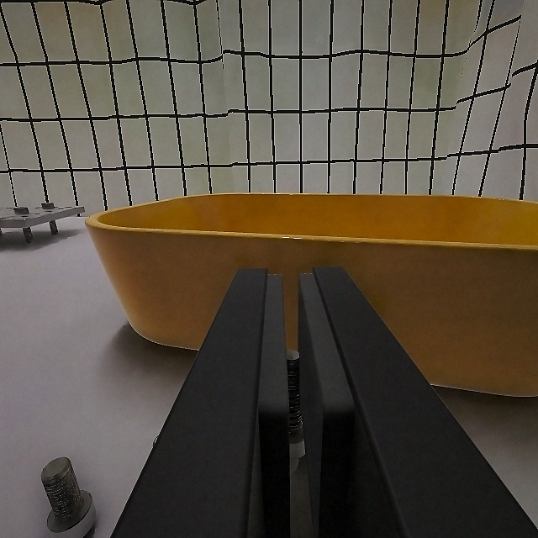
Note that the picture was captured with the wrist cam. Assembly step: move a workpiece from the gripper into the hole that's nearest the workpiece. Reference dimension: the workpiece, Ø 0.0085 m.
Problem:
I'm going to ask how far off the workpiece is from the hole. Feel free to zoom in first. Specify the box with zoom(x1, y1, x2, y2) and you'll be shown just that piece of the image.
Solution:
zoom(210, 310, 420, 520)
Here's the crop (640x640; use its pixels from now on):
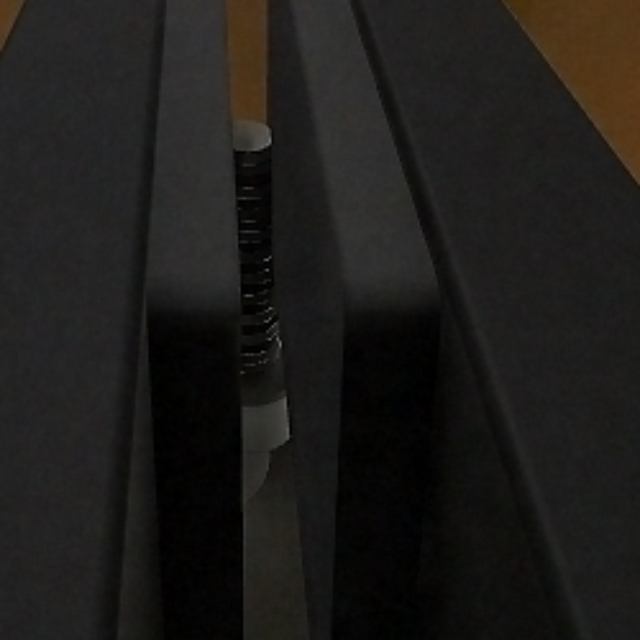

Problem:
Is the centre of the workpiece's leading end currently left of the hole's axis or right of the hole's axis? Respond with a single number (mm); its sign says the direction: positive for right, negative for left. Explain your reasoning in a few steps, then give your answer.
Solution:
Lower end at [249, 408], hole at [204, 449]
Gap along the axis ≈ 1.2 mm
Pushed straight in, it lands at [249, 419]
Its miss has a component of 44.4 px right
Scale that way ≈ 12.49 px/mm
Offset = 44.4 / 12.49 = 3.6 mm
So: 3.6

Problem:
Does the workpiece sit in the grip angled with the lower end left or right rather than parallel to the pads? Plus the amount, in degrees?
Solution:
0°

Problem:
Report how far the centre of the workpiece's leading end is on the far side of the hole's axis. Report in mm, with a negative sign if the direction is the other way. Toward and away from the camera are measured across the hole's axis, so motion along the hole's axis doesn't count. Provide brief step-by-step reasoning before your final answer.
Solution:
Lower end at [249, 408], hole at [204, 449]
Gap along the axis ≈ 1.2 mm
Pushed straight in, it lands at [249, 419]
Its miss has a component of 32.9 px away from the camera
Scale that way ≈ 11.47 px/mm
Offset = 32.9 / 11.47 = 2.9 mm
So: 2.9

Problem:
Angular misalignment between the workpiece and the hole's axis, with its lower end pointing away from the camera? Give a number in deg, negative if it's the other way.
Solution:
0

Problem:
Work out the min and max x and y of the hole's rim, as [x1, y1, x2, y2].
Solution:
[140, 392, 269, 514]

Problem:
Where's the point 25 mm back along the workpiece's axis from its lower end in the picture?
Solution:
[247, 148]

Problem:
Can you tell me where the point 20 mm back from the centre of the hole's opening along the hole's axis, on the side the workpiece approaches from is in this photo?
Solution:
[204, 245]

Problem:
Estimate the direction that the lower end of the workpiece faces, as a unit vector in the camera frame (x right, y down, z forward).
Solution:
[0.03, 0.95, 0.32]
